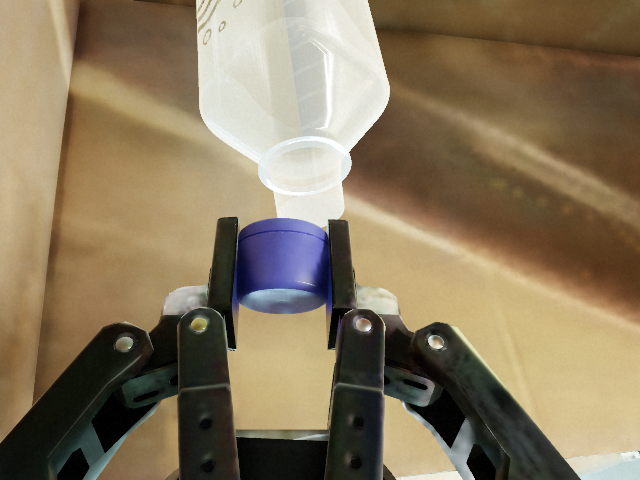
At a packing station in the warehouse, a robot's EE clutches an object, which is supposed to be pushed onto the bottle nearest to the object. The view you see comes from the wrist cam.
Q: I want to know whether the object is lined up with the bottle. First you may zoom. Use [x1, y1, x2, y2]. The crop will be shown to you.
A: [170, 130, 380, 340]
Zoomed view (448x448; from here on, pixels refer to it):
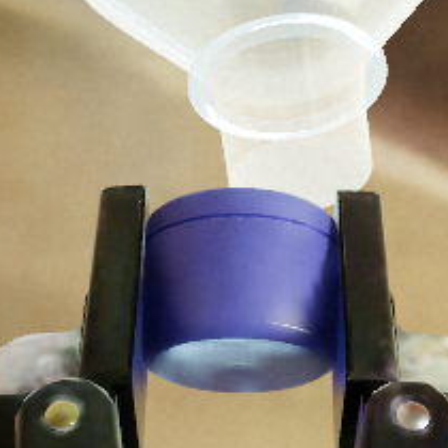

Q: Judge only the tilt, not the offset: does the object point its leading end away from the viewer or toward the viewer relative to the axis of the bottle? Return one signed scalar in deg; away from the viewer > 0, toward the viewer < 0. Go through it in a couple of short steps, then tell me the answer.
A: If it were straight, the object would be seen about 60° from end-on
It's seen about 65° from end-on
Its rear end leans 65 - 60 = 5° away from the viewer, so its leading end points toward the viewer
Answer: -5

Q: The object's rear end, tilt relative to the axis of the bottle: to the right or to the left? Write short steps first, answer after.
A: Leading end at [242, 228]
20 mm back along its center line: [240, 355]
If it were straight, that would be at [255, 350]
The difference has a component of 16.5 px to the left
At about 7.02 px/mm, that's 16.5 / 7.02 = 2.4 mm
Its rear end leans asin(2.4 / 20) = 7° that way, so its leading end points to the right
Answer: Left

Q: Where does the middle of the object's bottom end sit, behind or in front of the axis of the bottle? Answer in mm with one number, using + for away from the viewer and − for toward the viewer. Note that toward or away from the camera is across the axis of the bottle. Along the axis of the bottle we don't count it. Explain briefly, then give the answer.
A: Leading end at [242, 228], bottle at [301, 175]
Gap along the axis ≈ 11.2 mm
Pushed straight on, it lands at [235, 166]
Its miss has a component of 17.8 px toward the viewer
Scale that way ≈ 3.4 px/mm
Offset = 17.8 / 3.4 = 5.2 mm
Answer: -5.2

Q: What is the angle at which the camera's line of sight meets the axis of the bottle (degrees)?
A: 58 degrees

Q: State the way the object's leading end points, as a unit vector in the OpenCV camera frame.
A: [-0.01, -0.91, 0.41]

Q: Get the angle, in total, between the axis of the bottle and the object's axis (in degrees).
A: 8 degrees
